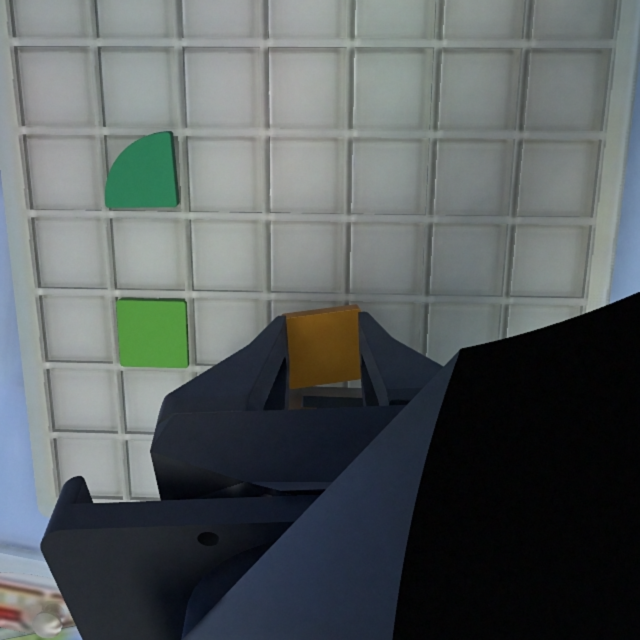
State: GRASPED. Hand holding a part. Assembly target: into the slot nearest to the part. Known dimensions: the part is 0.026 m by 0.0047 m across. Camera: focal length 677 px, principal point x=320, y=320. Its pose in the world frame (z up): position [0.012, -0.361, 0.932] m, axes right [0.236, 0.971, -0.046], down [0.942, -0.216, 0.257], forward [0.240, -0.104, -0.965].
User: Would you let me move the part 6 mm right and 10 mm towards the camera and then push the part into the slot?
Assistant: No. Swing the part's back end 4° right and 3° towards the camera, pivoting on its leading end. Twist it 14° clockwise, as seen from its back end. Then make that move, and slide it straight in.
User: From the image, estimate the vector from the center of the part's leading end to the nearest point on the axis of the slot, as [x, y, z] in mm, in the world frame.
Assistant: [3.6, 5.7, 9.3]
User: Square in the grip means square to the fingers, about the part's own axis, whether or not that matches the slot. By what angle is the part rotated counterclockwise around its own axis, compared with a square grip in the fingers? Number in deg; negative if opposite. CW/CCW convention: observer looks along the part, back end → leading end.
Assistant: 10
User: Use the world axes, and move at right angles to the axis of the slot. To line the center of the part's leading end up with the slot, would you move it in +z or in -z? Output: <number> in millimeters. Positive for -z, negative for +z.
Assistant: -9
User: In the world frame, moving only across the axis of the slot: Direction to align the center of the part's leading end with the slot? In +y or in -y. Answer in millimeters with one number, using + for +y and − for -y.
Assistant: 6
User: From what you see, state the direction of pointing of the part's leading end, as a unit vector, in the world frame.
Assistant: [0.97, -0.18, -0.16]
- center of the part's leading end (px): x=325, y=381
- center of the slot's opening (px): x=344, y=402
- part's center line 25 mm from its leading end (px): x=321, y=314
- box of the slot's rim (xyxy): [300, 395, 387, 410]
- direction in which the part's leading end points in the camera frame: [0.07, 0.91, 0.41]
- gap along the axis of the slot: 2 mm
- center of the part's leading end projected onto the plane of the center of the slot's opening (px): x=325, y=386
